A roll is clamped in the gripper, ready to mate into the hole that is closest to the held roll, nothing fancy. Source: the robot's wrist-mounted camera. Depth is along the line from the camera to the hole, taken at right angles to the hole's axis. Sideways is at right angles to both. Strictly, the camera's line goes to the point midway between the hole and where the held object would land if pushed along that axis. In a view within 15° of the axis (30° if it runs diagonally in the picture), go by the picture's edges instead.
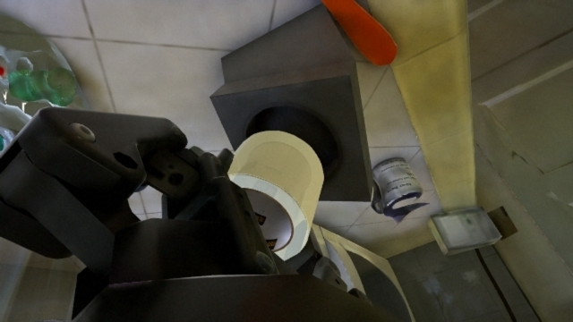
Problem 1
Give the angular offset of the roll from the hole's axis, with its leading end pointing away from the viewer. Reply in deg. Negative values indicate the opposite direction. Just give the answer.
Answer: 8
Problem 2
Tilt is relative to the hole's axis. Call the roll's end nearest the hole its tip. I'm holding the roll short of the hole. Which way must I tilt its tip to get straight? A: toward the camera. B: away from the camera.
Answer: A
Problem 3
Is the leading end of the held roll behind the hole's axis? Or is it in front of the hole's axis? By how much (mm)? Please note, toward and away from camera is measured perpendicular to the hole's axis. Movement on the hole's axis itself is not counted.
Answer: behind, 14.9 mm
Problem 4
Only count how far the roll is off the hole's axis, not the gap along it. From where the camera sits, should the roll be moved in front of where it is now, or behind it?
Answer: in front
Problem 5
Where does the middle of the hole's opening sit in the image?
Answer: (290,149)
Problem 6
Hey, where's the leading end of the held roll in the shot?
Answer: (278,171)
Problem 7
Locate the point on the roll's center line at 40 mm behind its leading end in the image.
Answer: (257,212)
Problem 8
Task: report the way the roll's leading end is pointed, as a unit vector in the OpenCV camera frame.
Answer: [0.25, -0.51, 0.82]
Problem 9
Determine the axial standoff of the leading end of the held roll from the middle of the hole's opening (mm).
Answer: 7.4 mm
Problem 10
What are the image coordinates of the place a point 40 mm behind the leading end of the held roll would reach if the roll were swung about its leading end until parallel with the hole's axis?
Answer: (254,218)
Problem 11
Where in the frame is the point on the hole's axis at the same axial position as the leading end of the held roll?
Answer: (286,156)
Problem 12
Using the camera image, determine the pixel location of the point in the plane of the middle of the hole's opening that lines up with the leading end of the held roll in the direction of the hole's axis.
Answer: (282,164)
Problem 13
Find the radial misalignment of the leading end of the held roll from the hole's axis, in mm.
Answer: 14.9 mm
